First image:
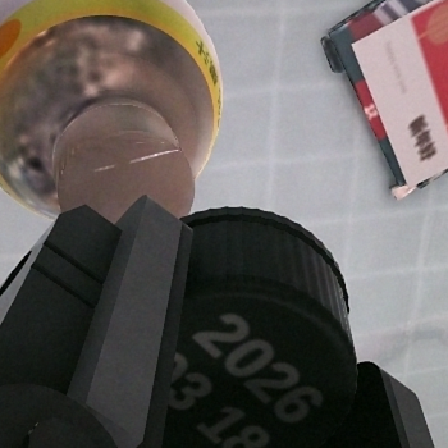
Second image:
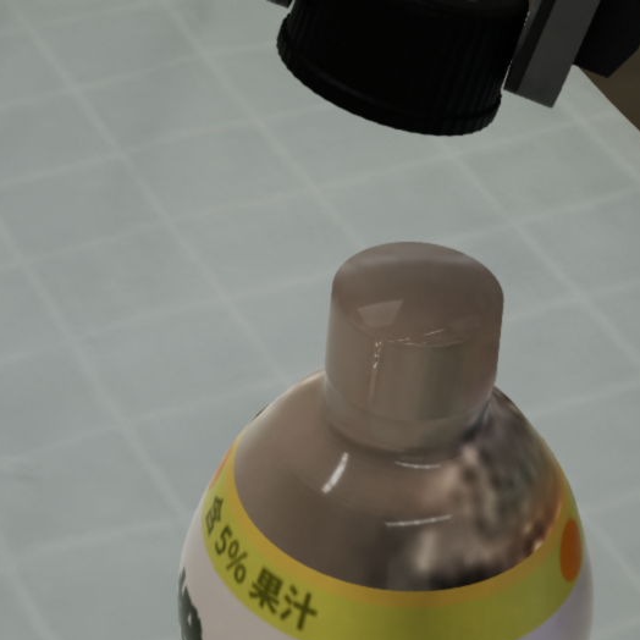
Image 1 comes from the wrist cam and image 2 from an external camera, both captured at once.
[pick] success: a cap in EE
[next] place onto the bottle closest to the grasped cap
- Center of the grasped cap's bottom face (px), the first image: [234, 305]
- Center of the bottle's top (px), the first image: [128, 194]
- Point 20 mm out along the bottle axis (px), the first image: [146, 248]
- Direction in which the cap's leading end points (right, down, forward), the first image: [0.04, -0.41, 0.91]
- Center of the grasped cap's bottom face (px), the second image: [386, 77]
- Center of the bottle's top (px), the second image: [418, 292]
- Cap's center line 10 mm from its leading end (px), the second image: [411, 9]
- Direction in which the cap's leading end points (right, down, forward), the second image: [-0.29, 0.79, 0.55]
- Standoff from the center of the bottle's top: 38.8 mm
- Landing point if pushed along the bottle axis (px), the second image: [363, 309]
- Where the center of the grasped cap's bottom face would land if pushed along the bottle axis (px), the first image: [177, 187]
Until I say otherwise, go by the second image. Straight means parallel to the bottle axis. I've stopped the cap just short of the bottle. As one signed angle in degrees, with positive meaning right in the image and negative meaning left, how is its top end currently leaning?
13.5°
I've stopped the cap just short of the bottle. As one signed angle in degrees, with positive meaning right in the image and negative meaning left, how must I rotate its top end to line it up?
-13.5°
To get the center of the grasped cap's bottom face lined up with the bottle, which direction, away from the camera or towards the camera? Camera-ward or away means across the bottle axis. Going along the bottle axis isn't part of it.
Away
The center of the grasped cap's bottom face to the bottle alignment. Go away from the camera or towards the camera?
Away
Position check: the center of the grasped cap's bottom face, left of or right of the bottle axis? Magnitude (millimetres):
7.6 mm left
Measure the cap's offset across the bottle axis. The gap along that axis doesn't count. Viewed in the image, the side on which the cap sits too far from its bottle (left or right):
Left
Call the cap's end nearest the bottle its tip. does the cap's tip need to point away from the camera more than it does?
yes
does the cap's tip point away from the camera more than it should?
no
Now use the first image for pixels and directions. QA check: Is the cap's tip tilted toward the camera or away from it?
The tip is tilted 5.1° away from the camera.
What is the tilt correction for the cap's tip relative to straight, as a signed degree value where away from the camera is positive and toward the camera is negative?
-5.1°
